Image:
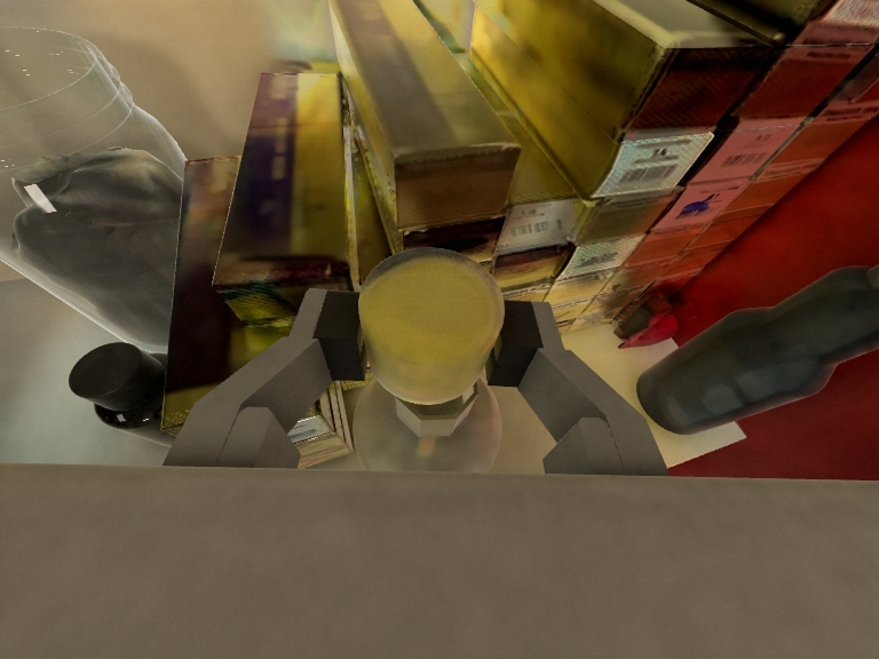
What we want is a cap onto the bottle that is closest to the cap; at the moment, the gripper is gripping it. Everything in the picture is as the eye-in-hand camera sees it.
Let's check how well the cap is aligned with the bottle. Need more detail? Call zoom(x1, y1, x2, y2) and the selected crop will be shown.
zoom(280, 260, 500, 480)
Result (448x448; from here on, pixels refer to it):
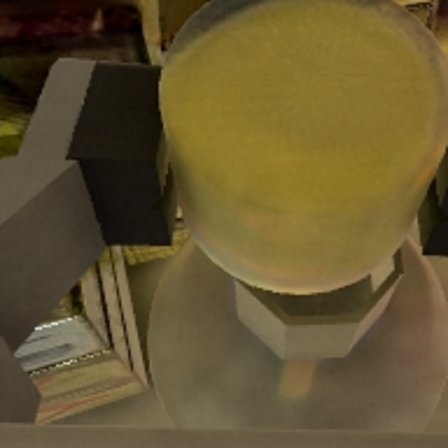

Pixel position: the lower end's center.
(299, 182)

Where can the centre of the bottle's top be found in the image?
(317, 243)

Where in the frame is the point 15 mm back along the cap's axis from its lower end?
(305, 125)

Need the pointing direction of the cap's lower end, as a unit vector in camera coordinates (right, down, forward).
[-0.08, 0.53, 0.84]

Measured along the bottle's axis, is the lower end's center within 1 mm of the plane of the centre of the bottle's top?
no

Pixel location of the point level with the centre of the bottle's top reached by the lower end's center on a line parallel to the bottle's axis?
(294, 225)

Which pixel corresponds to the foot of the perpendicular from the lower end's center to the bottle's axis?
(325, 202)

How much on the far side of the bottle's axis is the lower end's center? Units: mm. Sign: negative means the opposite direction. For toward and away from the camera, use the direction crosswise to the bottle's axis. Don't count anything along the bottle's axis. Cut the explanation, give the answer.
2.6

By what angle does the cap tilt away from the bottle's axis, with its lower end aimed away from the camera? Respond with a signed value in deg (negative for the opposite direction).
-0.6

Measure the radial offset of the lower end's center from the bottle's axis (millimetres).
4.8
